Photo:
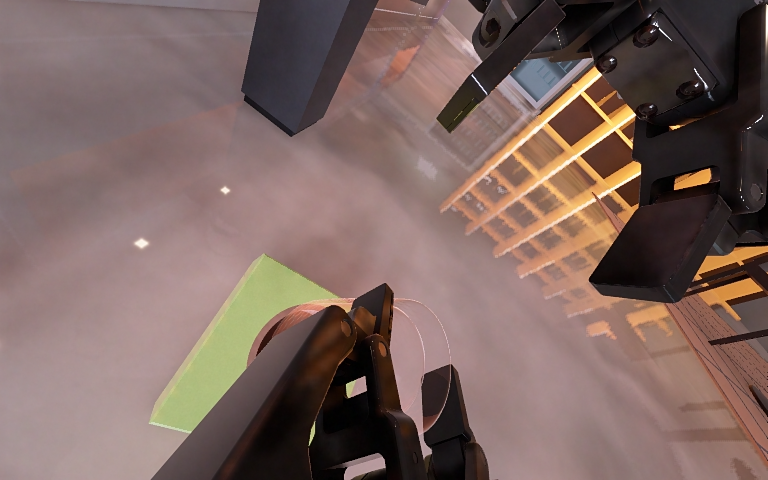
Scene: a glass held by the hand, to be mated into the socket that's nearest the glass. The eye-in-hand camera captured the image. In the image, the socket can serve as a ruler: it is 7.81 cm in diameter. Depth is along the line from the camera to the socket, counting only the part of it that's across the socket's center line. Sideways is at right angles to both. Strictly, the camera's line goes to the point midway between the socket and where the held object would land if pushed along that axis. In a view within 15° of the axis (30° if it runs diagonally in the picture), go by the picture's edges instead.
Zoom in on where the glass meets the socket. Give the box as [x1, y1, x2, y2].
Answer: [240, 200, 520, 480]
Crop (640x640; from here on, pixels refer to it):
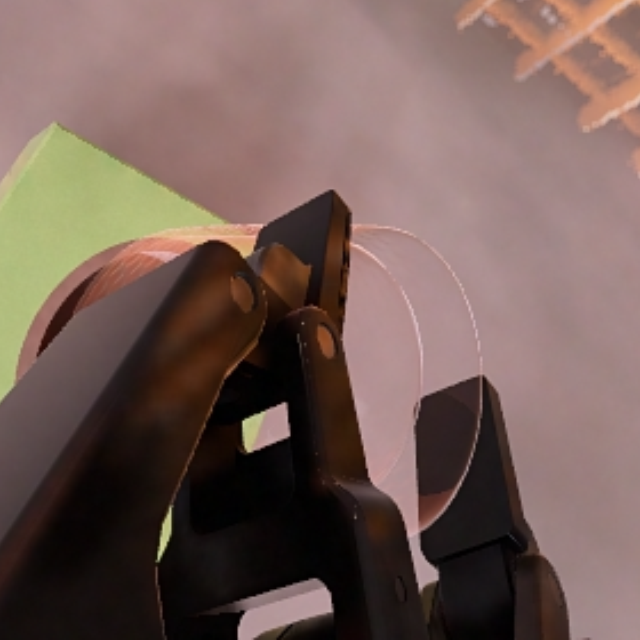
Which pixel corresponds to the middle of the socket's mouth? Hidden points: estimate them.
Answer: [149, 361]
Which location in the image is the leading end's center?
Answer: [182, 351]
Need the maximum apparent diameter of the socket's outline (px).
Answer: 244 px
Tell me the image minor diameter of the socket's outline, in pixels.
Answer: 198 px
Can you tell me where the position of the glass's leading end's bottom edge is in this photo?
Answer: [133, 493]
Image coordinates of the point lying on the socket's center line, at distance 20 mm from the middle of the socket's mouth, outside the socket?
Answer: [169, 369]
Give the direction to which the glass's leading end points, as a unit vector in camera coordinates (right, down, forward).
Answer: [-0.68, 0.26, 0.69]
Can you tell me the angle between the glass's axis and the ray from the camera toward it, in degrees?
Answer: 29.9 degrees
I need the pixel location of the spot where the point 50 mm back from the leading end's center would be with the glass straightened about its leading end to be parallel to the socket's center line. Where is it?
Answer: [260, 376]
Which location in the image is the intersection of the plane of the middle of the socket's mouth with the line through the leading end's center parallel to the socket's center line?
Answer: [144, 339]
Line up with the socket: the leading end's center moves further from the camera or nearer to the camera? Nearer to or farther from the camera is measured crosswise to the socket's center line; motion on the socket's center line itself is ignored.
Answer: Further
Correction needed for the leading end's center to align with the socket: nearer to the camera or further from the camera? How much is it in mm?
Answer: Further, 5.2 mm
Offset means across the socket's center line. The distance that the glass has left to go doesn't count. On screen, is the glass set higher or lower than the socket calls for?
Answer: higher
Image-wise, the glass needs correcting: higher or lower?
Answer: Lower
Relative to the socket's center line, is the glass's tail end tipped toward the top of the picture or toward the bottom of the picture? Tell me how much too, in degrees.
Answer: Up, 5.7 degrees
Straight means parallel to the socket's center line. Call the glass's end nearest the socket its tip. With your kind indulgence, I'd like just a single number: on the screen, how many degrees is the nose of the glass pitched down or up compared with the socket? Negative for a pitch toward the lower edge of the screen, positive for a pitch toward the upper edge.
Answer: -5.7°
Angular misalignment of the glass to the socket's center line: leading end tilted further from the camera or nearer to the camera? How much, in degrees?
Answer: Nearer, 4.6 degrees
